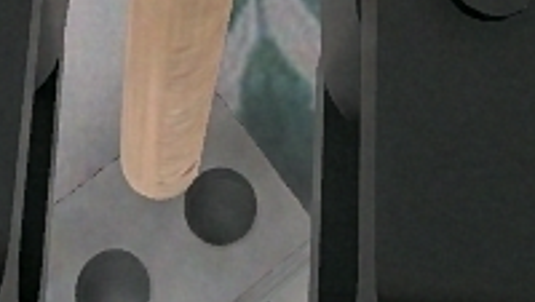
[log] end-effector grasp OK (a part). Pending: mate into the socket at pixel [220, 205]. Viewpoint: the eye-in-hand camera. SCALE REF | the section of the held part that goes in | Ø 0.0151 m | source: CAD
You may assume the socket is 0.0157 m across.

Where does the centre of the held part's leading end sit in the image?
[160, 159]
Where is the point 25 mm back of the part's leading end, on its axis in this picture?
[164, 110]
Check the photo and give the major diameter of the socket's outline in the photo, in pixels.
79
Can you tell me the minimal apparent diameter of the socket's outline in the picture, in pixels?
73
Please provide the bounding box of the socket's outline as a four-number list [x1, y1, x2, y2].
[183, 167, 257, 245]
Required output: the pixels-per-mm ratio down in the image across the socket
5.0
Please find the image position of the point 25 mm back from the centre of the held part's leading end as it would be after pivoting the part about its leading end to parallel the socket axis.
[147, 120]
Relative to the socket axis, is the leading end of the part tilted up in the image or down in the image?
down
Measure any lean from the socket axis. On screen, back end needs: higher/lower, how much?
Lower, 4°
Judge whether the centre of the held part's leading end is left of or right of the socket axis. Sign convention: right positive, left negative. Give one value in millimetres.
-10.1
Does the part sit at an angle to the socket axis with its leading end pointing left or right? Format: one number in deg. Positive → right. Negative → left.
-7
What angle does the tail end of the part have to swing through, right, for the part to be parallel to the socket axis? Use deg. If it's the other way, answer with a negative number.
-7
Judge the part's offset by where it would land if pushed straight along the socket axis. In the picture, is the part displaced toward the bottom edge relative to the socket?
No
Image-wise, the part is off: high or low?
High
